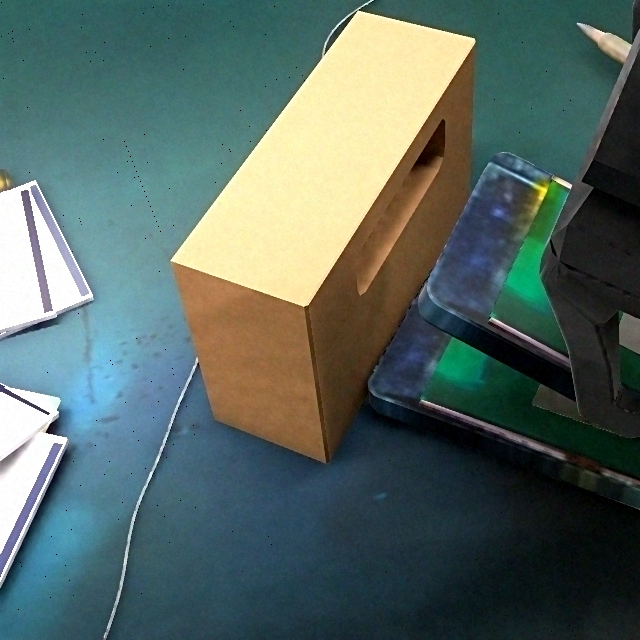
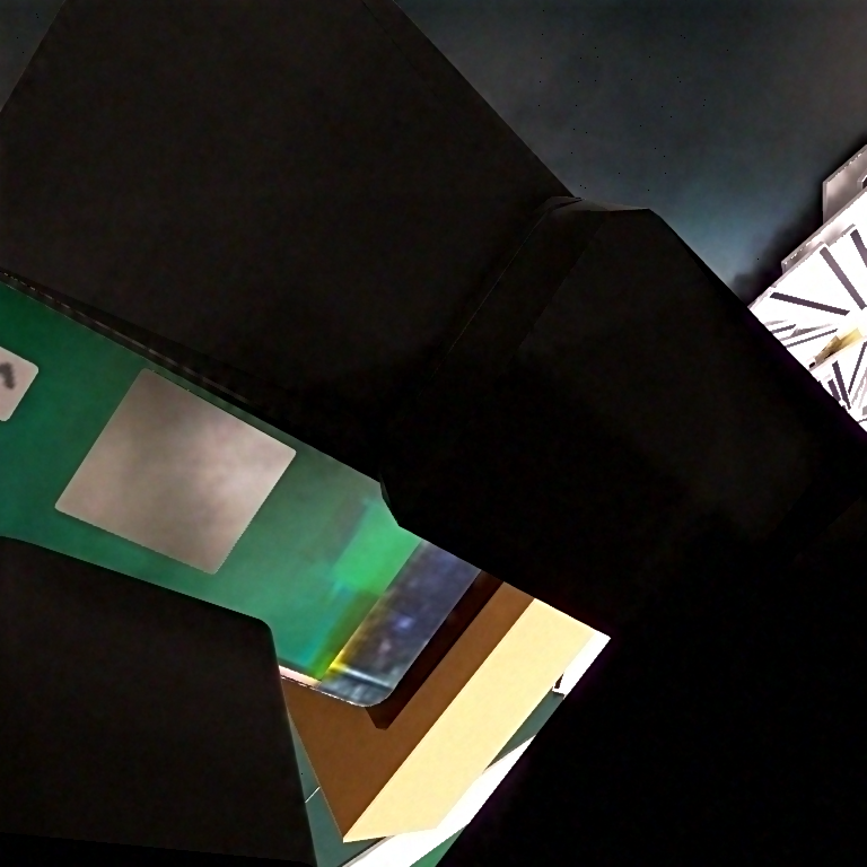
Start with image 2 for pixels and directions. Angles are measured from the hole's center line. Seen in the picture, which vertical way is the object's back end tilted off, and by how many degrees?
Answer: Up, 7.5°
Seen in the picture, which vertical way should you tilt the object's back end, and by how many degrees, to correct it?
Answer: Down, 7.5°
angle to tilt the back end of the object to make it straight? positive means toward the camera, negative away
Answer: +17.9°
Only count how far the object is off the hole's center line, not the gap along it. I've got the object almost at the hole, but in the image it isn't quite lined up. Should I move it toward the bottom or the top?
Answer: bottom
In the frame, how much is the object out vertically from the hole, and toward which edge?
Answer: 5.6 mm, toward the top edge
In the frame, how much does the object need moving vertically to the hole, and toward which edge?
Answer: 5.6 mm, toward the bottom edge
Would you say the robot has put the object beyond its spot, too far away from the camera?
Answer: No
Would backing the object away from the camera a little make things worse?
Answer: No
